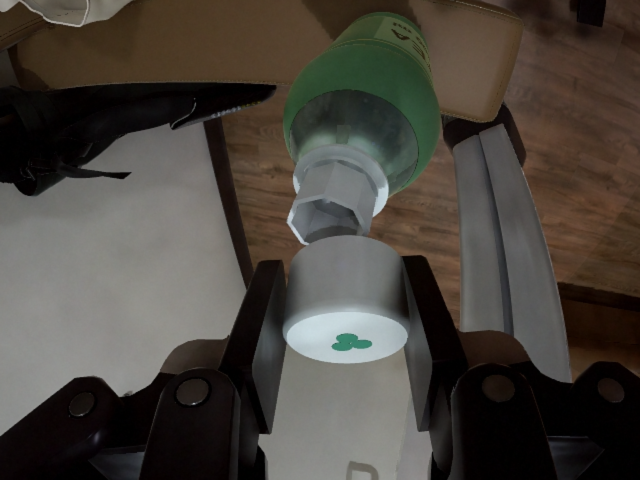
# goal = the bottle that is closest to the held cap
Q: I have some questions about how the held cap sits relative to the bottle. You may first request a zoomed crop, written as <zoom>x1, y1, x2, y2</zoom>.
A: <zoom>240, 160, 470, 390</zoom>
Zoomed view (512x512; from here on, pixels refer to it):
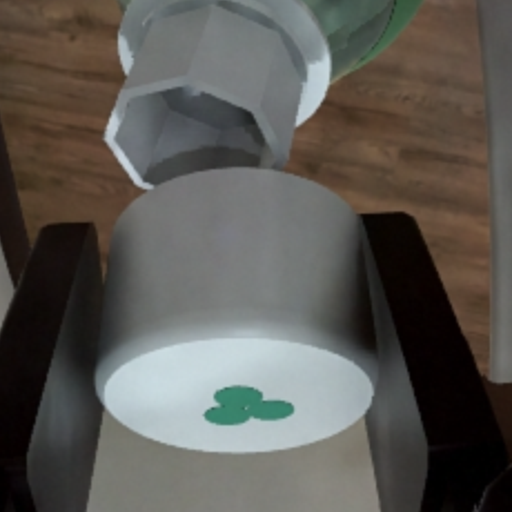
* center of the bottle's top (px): (193, 150)
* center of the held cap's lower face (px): (238, 256)
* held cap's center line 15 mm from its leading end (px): (238, 370)
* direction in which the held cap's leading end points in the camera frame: [0.04, -0.73, 0.68]
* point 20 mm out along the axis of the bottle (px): (150, 273)
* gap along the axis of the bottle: 14.4 mm
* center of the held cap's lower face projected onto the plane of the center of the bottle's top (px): (261, 168)
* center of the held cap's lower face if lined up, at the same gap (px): (163, 235)

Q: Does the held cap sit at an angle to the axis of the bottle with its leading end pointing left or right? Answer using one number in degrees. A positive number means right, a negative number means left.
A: -12

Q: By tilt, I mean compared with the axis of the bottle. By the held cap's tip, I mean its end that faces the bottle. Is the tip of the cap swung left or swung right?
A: It's swung left.

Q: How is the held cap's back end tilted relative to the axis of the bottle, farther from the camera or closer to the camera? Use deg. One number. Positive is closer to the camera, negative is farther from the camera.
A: 3

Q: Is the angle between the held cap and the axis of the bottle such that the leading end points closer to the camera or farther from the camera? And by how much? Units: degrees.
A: farther, 3°

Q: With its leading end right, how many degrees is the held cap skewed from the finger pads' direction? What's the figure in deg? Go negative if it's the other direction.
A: 1
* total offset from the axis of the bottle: 9.1 mm
